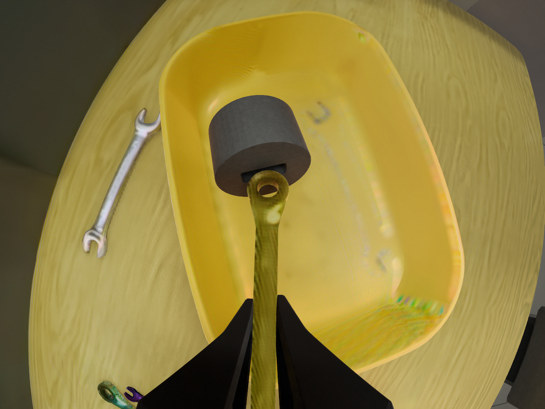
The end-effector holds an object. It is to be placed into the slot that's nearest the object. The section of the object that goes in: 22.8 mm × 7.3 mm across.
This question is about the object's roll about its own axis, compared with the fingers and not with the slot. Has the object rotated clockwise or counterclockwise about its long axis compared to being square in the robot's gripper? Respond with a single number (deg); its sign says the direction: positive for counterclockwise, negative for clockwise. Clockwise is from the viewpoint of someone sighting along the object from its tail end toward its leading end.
+3
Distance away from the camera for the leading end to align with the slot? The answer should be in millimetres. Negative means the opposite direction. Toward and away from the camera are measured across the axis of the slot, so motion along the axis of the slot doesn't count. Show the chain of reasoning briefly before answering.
Leading end at [268, 172], slot at [264, 173]
Gap along the axis ≈ 4.1 mm
Pushed straight in, it lands at [266, 166]
Its miss has a component of 5.7 px towards the camera
Scale that way ≈ 0.88 px/mm
Offset = 5.7 / 0.88 = 6.5 mm
=> +6.5
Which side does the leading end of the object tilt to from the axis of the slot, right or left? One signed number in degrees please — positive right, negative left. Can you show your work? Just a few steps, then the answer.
Leading end at [268, 172]
50 mm back along its center line: [266, 260]
If it were straight, that would be at [291, 257]
The difference has a component of 25.0 px left
At about 2.02 px/mm, that's 25.0 / 2.02 = 12.4 mm
Its tail end leans asin(12.4 / 50) = 14° that way, so its leading end points right
=> +14
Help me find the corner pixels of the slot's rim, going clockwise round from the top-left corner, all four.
[239, 173], [286, 162], [286, 173], [243, 183]
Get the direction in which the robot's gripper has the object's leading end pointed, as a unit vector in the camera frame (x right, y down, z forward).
[0.01, -0.91, 0.40]
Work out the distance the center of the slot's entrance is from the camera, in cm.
15.1 cm
